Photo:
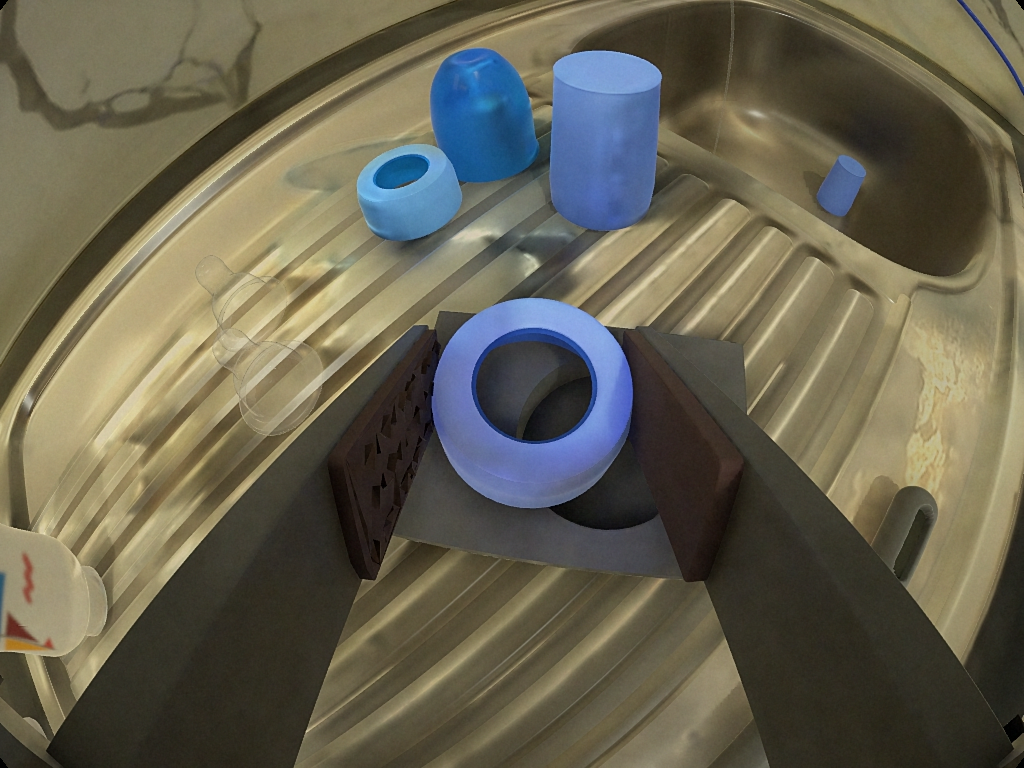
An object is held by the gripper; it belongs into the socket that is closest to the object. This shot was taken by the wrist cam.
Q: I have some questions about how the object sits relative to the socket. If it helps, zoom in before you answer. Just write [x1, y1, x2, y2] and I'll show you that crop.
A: [290, 160, 860, 730]
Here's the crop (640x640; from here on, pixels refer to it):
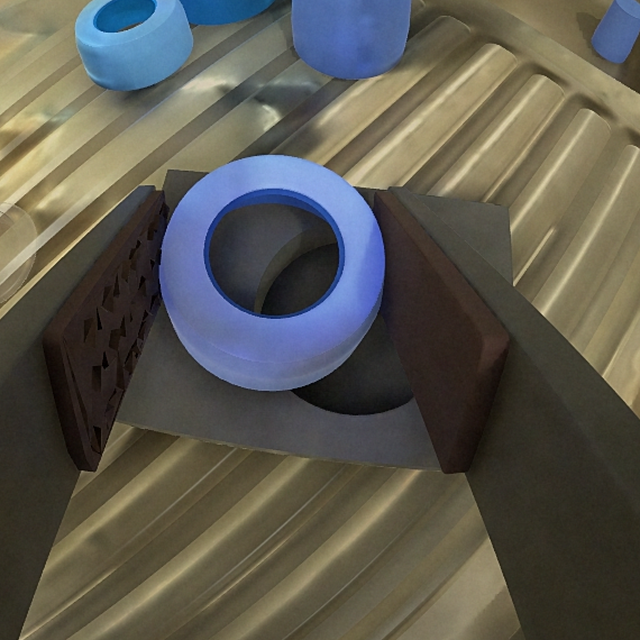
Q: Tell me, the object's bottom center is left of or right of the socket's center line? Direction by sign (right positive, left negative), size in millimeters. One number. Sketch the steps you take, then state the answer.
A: Bottom at [270, 287], socket at [358, 310]
Gap along the axis ≈ 3.3 mm
Pushed straight in, it lands at [271, 292]
Its miss has a component of 87.8 px left
Scale that way ≈ 4.61 px/mm
Offset = 87.8 / 4.61 = 19.0 mm
Final answer: -19.0
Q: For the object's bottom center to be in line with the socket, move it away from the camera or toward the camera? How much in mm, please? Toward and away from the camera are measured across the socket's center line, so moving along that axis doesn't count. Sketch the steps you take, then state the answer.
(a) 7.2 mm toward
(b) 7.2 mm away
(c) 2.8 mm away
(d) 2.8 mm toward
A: Bottom at [270, 287], socket at [358, 310]
Gap along the axis ≈ 3.3 mm
Pushed straight in, it lands at [271, 292]
Its miss has a component of 12.4 px away from the camera
Scale that way ≈ 4.38 px/mm
Offset = 12.4 / 4.38 = 2.8 mm
Final answer: d
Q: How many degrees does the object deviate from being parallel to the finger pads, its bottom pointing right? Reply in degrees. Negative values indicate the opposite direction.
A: -1
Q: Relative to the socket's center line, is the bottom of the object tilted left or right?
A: Left
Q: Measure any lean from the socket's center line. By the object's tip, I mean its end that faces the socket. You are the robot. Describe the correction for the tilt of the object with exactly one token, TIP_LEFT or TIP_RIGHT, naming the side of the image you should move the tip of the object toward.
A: TIP_RIGHT
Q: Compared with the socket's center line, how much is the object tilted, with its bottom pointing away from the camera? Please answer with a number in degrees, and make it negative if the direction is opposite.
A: +2
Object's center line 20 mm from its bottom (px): [274, 251]
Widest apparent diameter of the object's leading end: 205 px
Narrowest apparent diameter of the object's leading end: 195 px
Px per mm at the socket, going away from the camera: 4.4
